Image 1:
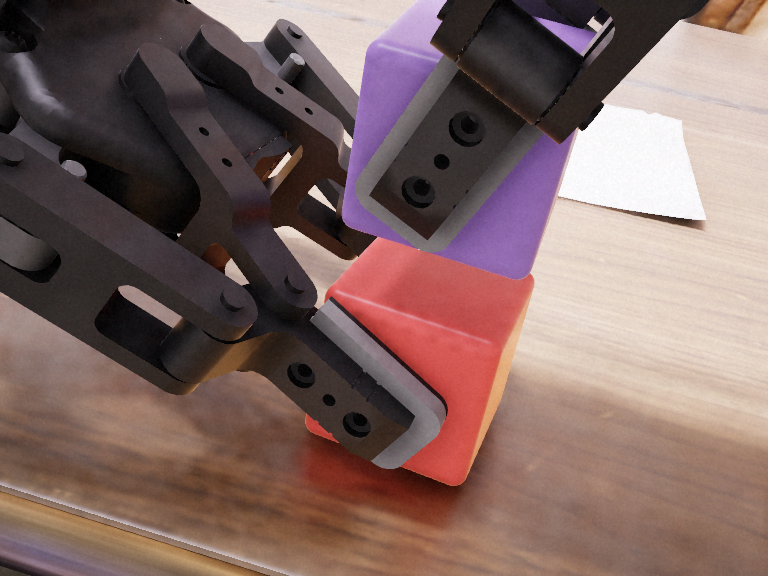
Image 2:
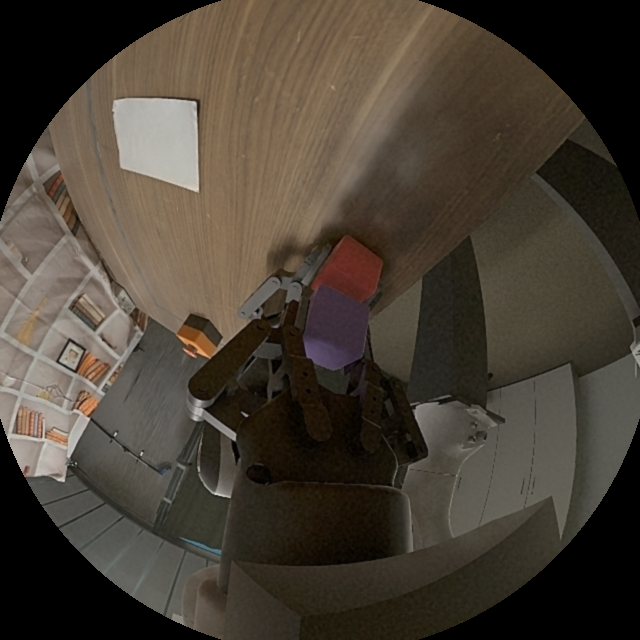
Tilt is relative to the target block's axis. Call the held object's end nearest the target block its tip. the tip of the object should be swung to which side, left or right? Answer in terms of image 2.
right
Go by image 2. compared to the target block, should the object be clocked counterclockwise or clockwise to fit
clockwise
